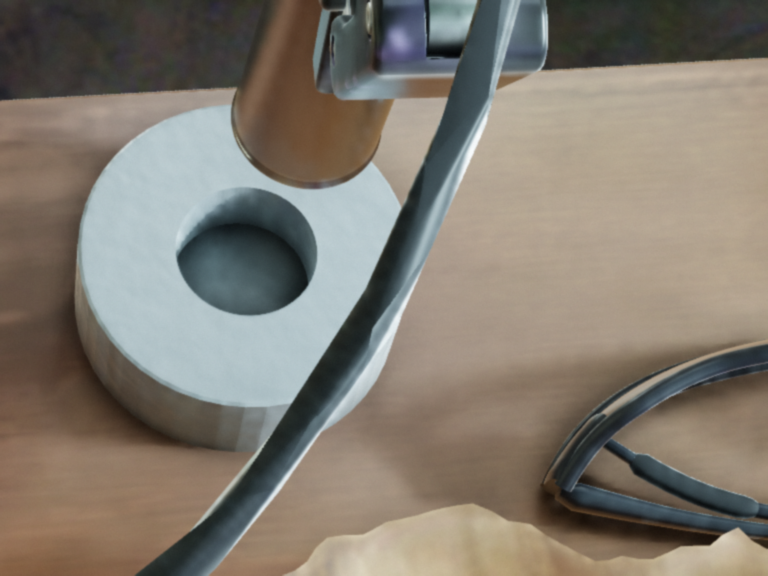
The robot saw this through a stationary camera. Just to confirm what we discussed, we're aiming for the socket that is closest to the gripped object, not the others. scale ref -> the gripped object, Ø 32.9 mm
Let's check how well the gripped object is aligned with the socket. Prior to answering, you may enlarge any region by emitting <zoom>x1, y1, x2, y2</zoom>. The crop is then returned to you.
<zoom>100, 0, 540, 440</zoom>
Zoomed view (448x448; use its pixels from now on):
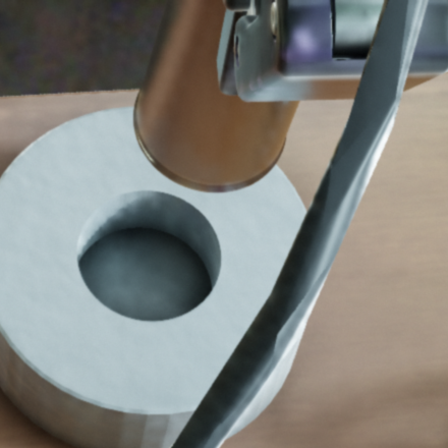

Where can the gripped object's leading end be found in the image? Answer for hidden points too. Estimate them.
(209, 124)

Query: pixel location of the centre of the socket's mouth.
(149, 255)

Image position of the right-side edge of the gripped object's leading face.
(284, 142)

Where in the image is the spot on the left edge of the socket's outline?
(78, 239)

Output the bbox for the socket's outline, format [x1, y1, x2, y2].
[76, 190, 221, 321]

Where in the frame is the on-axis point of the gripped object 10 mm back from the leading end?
(217, 101)

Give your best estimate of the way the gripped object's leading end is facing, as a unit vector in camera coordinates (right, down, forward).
[-0.19, 0.42, 0.89]

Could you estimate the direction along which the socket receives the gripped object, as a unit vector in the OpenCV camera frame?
[-0.13, 0.42, 0.90]

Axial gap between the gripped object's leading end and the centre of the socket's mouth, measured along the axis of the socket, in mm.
59.9 mm

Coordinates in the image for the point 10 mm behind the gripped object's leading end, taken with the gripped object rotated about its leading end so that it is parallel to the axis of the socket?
(214, 101)

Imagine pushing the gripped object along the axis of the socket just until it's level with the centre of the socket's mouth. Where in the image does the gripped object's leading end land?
(181, 247)

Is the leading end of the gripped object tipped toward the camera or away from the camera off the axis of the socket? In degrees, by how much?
toward, 1 degree

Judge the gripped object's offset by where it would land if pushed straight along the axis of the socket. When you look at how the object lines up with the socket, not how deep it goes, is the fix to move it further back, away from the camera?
No

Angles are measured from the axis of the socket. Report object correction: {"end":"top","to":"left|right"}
{"end":"top","to":"left"}

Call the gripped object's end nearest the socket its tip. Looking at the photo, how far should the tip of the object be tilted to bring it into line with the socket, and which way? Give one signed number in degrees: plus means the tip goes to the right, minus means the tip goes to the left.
3°

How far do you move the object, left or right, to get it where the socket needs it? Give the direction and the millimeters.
7.0 mm left
